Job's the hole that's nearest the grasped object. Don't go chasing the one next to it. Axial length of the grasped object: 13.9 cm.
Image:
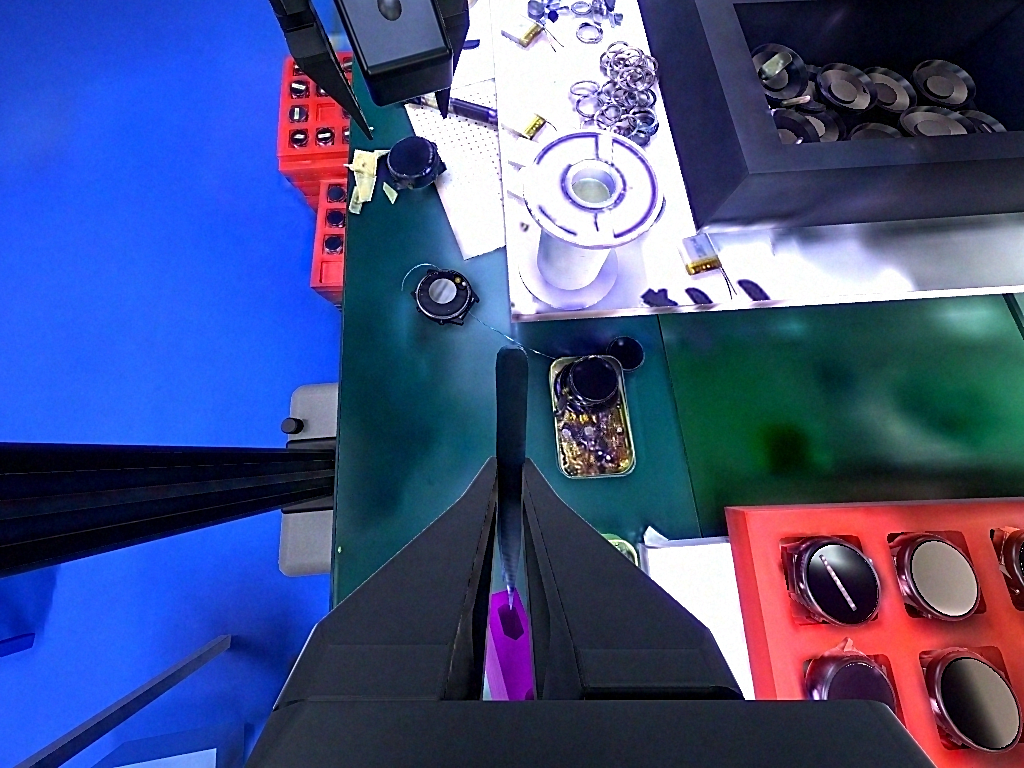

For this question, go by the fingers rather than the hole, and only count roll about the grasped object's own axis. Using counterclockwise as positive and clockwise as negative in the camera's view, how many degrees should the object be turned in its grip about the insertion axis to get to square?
-17°
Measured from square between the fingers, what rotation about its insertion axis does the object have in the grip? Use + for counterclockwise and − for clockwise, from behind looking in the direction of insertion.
17°
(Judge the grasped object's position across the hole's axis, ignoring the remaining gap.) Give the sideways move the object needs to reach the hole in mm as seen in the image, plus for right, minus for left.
+2.2 mm
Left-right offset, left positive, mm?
2.2 mm
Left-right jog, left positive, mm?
-2.2 mm
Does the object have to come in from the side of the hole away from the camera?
Yes
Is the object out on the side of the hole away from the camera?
Yes
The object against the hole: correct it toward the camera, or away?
toward the camera
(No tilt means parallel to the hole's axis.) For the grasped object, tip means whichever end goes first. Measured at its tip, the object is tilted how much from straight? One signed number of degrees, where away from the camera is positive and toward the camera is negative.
+15°
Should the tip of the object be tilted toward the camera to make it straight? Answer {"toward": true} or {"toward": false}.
{"toward": true}
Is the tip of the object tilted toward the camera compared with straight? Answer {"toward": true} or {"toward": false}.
{"toward": false}
